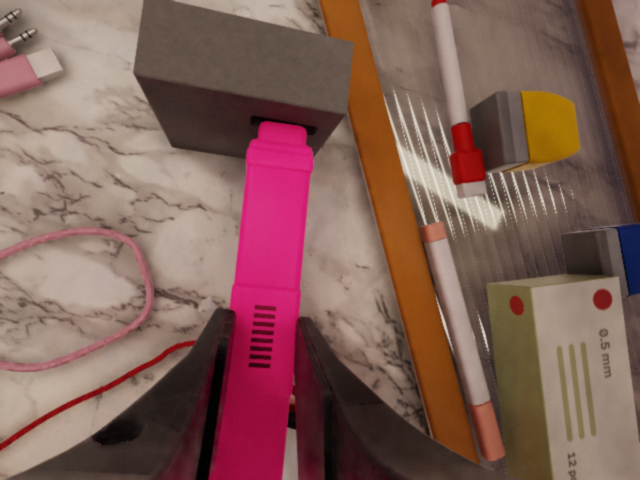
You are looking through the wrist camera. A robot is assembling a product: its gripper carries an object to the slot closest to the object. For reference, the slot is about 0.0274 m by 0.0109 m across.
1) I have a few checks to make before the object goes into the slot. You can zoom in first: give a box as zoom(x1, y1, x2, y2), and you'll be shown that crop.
zoom(170, 50, 460, 340)
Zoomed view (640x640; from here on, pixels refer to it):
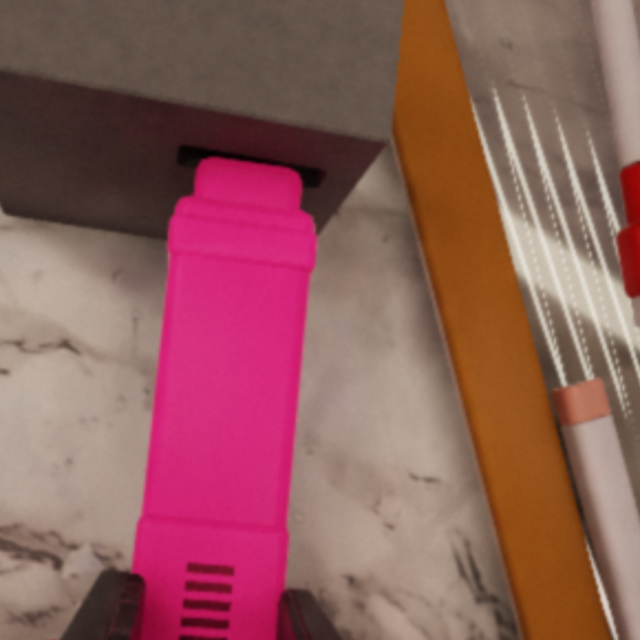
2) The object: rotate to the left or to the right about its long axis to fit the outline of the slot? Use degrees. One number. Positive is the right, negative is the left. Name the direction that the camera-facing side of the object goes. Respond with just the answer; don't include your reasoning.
3.9
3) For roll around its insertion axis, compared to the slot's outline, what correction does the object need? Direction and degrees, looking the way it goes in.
Clockwise 3.9°
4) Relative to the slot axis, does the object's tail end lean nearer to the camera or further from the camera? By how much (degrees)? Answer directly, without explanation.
1.0° nearer
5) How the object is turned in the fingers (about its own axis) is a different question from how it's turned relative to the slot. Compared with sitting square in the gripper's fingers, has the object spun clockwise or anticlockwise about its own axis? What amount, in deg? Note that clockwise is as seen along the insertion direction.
1.4° anticlockwise
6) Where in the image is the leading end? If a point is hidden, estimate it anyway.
(250, 164)
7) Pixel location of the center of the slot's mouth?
(251, 167)
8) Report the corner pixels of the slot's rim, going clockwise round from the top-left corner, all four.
(178, 143), (329, 170), (317, 189), (175, 165)
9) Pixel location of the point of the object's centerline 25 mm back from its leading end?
(237, 297)
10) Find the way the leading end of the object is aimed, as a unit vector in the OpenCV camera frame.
[0.09, -0.99, 0.10]
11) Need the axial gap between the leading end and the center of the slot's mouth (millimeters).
0
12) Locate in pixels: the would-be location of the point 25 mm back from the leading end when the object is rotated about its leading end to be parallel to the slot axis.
(236, 297)
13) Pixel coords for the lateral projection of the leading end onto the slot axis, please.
(251, 168)
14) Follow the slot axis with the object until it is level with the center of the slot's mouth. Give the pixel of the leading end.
(250, 164)
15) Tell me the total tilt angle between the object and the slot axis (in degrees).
1.1
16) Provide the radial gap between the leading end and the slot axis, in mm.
2
